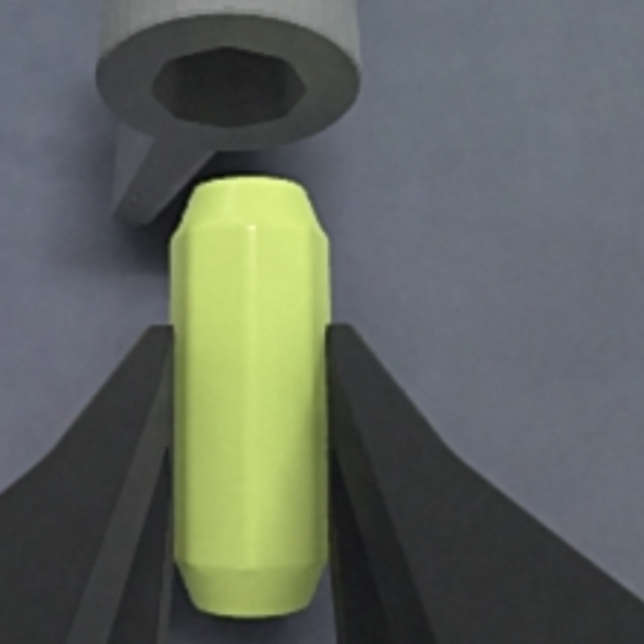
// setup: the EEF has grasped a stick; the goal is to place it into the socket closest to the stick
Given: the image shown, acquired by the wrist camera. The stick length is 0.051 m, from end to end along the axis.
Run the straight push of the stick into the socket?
No. Swing the stick's rear end 12 degrees to the near side, pivoting on its leading end. Shift the stick 2.6 mm left and 3.8 mm to the near side. Then push it straight in.
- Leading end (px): (248, 189)
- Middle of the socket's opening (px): (228, 90)
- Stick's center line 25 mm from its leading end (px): (250, 391)
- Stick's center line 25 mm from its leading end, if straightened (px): (249, 386)
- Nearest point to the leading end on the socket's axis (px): (227, 176)
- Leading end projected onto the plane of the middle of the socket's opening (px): (248, 105)
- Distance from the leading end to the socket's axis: 4.6 mm
